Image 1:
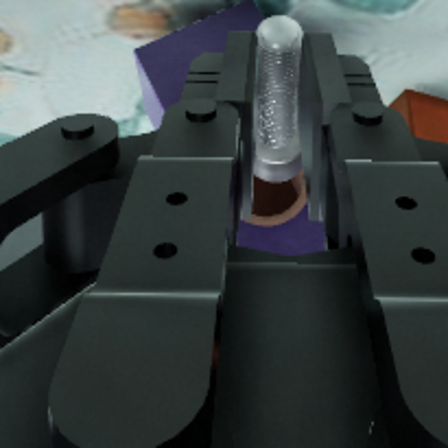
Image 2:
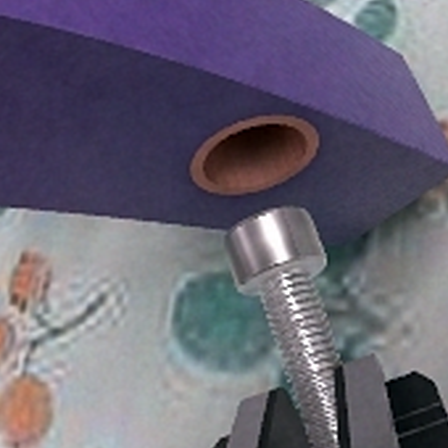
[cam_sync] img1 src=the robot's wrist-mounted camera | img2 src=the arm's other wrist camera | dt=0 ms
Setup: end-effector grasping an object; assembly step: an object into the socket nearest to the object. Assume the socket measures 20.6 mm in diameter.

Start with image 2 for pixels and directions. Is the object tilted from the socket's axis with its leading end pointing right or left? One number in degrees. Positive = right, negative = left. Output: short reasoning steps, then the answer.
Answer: Leading end at (265, 227)
30 mm back along its center line: (319, 384)
If it were straight, that would be at (314, 384)
The difference has a component of 4.6 px right
At about 5.95 px/mm, that's 4.6 / 5.95 = 0.8 mm
Its back end leans asin(0.8 / 30) = 2° that way, so its leading end points left
Answer: -2
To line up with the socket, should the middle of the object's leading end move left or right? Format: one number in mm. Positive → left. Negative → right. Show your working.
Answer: Leading end at (265, 227), socket at (255, 158)
Gap along the axis ≈ 14.4 mm
Pushed straight in, it lands at (245, 163)
Its miss has a component of 11.3 px left
Scale that way ≈ 5.22 px/mm
Offset = 11.3 / 5.22 = 2.2 mm
Answer: -2.2
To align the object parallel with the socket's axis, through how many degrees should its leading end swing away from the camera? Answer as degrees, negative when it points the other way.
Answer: 4
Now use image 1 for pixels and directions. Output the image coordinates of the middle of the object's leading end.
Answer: (275, 153)
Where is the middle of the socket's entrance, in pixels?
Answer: (265, 177)
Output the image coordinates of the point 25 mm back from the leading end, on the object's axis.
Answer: (277, 98)
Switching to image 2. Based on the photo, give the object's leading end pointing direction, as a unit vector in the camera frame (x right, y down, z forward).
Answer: [-0.31, -0.93, 0.21]
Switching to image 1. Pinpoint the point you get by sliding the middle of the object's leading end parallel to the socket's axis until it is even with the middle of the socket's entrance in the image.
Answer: (273, 176)
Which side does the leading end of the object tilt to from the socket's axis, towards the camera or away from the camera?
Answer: towards
